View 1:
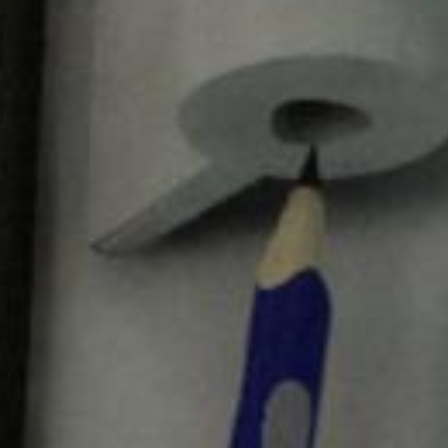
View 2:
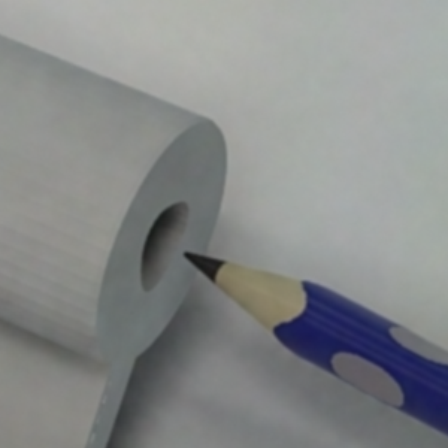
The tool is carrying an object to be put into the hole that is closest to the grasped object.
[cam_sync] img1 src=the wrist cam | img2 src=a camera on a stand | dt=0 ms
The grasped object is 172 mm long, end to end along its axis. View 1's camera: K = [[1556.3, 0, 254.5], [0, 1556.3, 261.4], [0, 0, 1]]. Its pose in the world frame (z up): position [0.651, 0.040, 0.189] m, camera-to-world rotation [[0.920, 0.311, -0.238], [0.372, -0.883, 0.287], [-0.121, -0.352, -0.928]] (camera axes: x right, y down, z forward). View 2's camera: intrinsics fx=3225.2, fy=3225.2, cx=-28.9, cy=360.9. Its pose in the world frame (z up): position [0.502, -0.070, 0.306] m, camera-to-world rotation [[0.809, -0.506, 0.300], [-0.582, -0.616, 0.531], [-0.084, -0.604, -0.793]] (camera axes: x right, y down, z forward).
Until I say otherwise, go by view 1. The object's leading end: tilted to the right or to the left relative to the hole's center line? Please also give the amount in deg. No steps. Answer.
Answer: 9° right
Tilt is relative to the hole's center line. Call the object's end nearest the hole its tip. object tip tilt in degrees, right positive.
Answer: 9
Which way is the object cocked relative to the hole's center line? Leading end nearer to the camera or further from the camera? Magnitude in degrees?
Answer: 4° further
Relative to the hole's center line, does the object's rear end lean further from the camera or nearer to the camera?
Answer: Nearer
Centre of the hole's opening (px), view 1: [317, 122]
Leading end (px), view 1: [314, 147]
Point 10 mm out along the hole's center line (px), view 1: [319, 222]
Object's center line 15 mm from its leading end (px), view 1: [291, 296]
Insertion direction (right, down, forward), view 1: [0.00, -0.93, 0.36]
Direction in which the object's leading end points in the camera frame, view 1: [0.15, -0.90, 0.40]
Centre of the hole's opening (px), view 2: [162, 244]
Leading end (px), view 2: [184, 253]
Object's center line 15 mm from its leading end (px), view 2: [307, 318]
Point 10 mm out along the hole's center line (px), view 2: [252, 281]
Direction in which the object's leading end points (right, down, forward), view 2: [-0.75, -0.43, 0.50]
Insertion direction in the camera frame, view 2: [-0.84, -0.38, 0.38]
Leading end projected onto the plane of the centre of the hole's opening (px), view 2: [161, 243]
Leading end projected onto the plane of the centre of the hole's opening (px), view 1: [313, 120]
